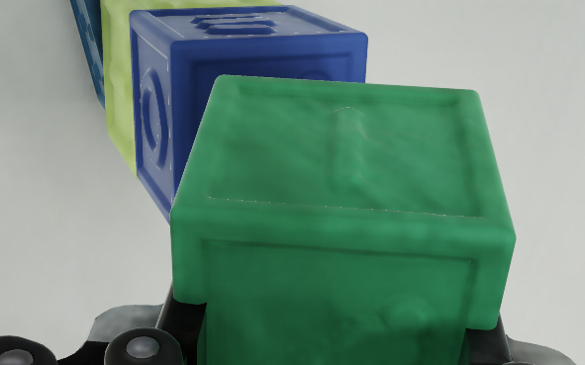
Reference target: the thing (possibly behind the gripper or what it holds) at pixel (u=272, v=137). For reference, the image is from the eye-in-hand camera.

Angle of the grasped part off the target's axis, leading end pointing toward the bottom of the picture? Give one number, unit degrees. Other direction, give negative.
-10
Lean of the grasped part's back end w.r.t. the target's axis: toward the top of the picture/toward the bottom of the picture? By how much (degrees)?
10° down
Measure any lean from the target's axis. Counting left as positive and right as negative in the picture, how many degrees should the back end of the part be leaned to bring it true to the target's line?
-25°
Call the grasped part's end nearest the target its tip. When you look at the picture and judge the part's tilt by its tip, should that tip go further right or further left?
The tip should go further left.
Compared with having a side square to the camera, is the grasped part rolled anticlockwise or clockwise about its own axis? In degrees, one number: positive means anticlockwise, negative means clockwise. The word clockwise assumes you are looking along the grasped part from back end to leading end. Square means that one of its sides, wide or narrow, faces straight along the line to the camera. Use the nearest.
-2
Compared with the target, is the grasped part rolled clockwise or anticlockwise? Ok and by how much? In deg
1° anticlockwise
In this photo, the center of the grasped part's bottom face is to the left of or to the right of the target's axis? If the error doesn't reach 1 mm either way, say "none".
none
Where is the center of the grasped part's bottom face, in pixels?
[337, 190]
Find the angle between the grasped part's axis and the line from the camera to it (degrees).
31
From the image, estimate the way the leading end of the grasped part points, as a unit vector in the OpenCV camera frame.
[0.09, -0.56, 0.82]
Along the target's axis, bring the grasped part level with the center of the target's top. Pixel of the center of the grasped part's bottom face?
[273, 137]
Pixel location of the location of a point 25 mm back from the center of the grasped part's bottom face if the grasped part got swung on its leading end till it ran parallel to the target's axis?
[389, 233]
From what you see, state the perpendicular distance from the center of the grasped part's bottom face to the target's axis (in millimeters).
0
